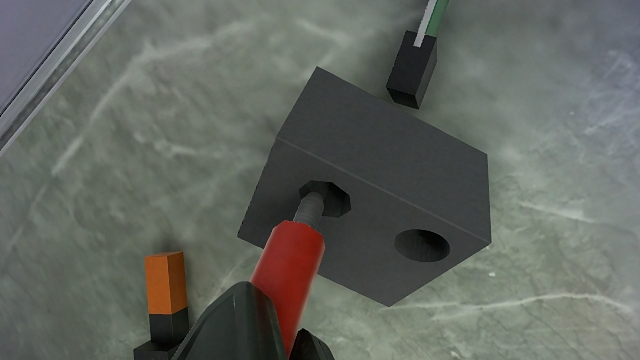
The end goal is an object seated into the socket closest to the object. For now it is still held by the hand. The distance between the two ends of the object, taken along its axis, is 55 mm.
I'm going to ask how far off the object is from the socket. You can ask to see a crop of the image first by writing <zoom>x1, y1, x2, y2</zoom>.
<zoom>170, 130, 400, 360</zoom>
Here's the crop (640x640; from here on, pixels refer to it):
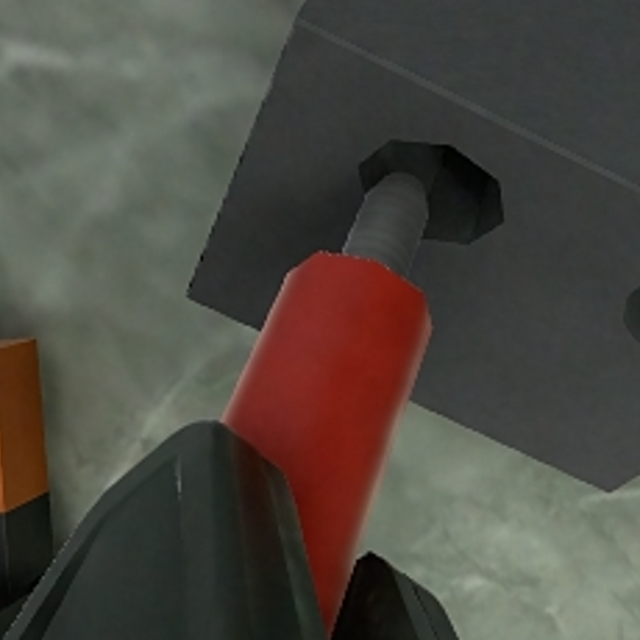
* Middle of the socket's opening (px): (430, 194)
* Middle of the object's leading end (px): (406, 183)
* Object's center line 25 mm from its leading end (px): (311, 424)
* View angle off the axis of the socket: 51 degrees
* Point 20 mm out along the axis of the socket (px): (366, 371)
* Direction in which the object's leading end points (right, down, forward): [0.28, -0.71, 0.65]
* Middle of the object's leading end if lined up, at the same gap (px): (425, 209)
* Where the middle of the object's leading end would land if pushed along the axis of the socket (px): (412, 167)
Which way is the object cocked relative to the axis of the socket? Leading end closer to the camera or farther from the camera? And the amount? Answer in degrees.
Closer, 1 degree
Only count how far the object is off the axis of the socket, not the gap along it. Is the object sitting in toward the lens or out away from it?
in
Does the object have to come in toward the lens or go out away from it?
out
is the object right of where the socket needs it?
no
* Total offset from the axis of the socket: 3.7 mm
